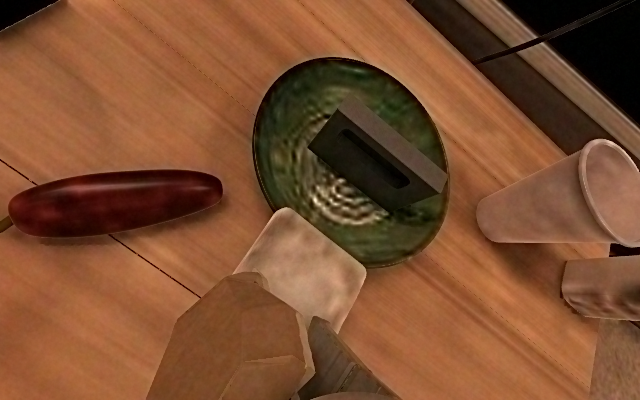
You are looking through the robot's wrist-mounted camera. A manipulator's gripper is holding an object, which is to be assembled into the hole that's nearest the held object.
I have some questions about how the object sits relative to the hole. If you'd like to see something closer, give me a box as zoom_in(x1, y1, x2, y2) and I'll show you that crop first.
zoom_in(250, 50, 570, 370)
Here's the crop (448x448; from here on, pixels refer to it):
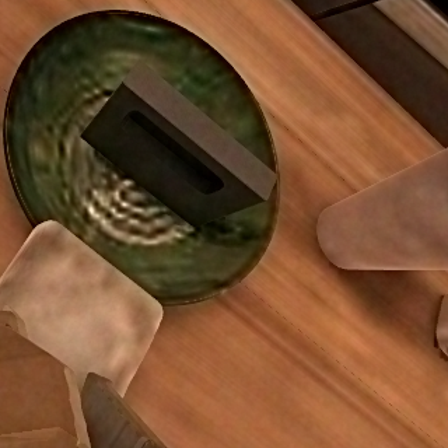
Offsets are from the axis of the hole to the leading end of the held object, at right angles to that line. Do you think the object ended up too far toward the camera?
Yes
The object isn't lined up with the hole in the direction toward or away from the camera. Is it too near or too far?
Too near
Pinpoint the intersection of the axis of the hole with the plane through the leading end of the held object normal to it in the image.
(96, 278)
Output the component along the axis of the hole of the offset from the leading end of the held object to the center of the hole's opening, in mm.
91.2 mm
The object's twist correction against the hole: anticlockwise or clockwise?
The twist correction is anticlockwise.
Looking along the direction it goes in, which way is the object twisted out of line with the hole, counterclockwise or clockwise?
It's twisted 5° clockwise out of line.
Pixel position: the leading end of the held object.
(105, 264)
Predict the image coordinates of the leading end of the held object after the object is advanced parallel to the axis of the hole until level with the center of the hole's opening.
(186, 129)
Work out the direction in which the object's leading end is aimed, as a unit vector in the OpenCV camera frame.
[0.50, -0.76, 0.40]
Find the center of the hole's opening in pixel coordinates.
(171, 154)
